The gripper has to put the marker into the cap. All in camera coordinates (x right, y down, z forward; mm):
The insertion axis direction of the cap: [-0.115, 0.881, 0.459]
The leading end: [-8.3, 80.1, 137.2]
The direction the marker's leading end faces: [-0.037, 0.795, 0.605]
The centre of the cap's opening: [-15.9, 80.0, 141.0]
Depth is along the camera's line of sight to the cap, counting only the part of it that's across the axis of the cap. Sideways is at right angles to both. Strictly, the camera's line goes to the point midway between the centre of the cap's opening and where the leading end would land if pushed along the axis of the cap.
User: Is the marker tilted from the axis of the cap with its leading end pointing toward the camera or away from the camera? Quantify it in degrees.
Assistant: Away, 10 degrees

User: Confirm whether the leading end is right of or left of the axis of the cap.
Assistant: Right

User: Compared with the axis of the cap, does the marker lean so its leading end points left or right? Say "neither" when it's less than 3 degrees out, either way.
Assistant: Right

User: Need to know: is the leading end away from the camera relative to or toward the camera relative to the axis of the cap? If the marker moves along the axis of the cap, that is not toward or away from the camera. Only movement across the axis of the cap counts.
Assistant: Toward
